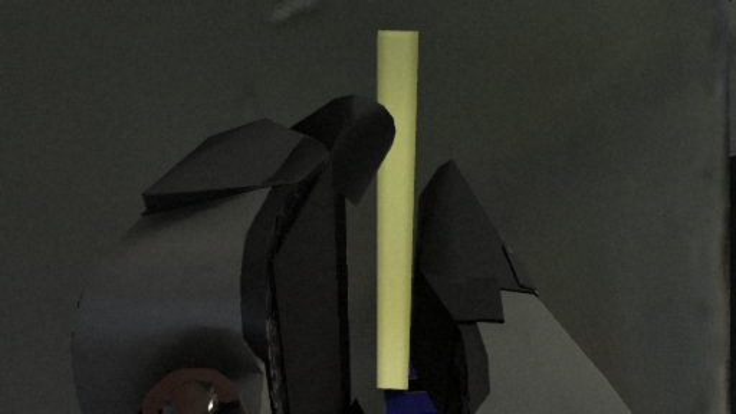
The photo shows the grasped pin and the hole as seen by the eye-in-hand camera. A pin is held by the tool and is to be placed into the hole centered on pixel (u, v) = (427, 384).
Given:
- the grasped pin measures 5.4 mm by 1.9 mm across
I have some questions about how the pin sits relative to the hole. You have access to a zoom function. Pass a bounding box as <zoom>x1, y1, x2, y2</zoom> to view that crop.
<zoom>300, 184, 530, 414</zoom>
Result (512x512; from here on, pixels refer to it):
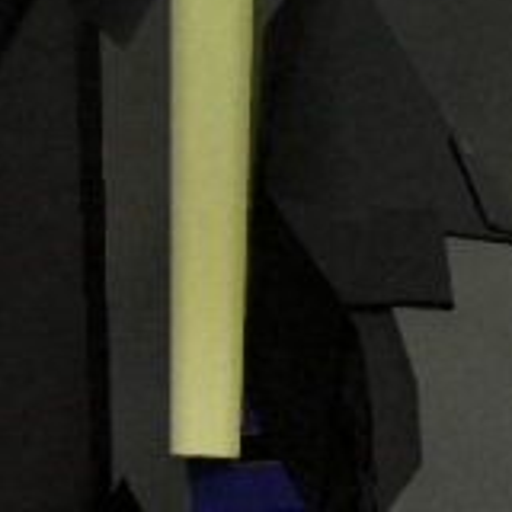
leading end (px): (205, 446)
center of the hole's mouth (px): (283, 446)
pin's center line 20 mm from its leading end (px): (208, 256)
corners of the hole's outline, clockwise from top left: (234, 434), (328, 429), (333, 457), (238, 463)
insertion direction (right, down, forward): [0.05, 0.93, 0.37]
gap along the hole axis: 1.1 mm
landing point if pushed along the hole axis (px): (206, 458)
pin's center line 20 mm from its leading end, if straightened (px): (194, 222)
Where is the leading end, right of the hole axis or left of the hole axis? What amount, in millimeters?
6.2 mm left
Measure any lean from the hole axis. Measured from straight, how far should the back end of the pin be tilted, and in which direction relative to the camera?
13°, away from the camera
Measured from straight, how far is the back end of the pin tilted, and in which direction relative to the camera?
13°, toward the camera
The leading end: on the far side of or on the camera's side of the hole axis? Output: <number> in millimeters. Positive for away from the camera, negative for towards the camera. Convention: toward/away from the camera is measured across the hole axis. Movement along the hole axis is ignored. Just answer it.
-1.4
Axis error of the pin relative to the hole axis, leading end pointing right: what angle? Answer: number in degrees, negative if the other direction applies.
-3
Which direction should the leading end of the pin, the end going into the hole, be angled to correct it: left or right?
right
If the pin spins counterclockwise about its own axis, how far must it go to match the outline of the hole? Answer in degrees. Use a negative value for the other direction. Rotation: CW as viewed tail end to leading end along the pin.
+5
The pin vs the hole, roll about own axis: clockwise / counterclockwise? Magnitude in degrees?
5 deg clockwise
